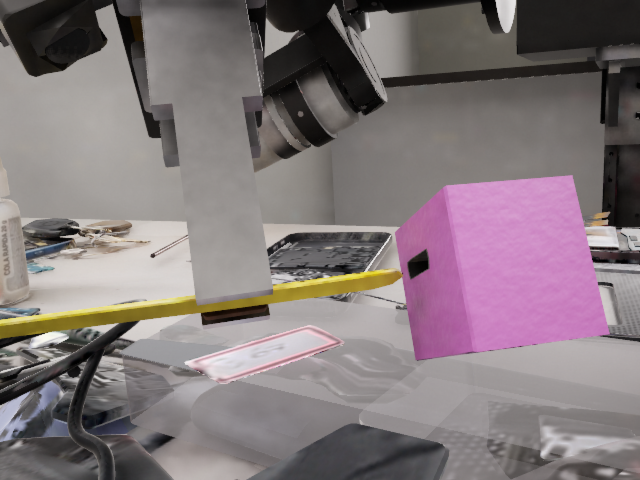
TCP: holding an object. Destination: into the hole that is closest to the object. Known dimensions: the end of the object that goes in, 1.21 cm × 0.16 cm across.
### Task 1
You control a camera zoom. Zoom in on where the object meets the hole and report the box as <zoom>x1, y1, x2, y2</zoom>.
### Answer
<zoom>250, 150, 460, 360</zoom>
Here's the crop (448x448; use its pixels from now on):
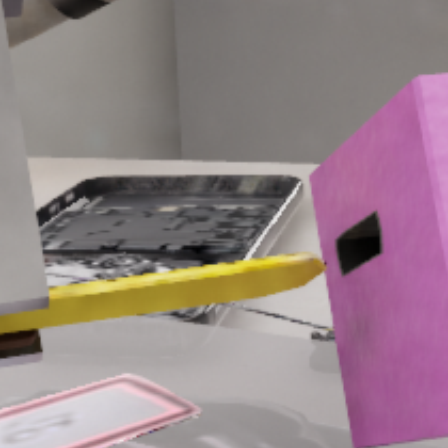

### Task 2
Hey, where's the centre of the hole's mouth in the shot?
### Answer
(358, 244)

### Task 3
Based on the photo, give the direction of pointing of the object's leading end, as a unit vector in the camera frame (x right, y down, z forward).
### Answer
[0.98, -0.11, 0.17]

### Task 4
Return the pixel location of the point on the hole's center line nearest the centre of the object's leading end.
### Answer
(320, 248)

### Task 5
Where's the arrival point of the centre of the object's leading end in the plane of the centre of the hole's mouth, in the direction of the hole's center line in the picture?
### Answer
(362, 264)

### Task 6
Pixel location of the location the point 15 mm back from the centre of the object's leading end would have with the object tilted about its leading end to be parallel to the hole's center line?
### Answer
(194, 282)

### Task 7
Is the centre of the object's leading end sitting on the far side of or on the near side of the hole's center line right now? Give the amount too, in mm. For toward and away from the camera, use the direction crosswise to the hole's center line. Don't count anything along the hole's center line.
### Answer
0.6 mm to the near side

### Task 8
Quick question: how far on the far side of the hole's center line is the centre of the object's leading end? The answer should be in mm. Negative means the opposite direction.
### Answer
-0.6

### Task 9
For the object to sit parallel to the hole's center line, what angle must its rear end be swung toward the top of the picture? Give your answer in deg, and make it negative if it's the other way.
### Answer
1

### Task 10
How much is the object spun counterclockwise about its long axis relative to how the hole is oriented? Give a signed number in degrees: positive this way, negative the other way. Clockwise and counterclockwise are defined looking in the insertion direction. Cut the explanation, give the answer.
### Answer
8

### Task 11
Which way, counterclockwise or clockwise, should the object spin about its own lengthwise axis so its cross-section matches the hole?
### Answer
clockwise
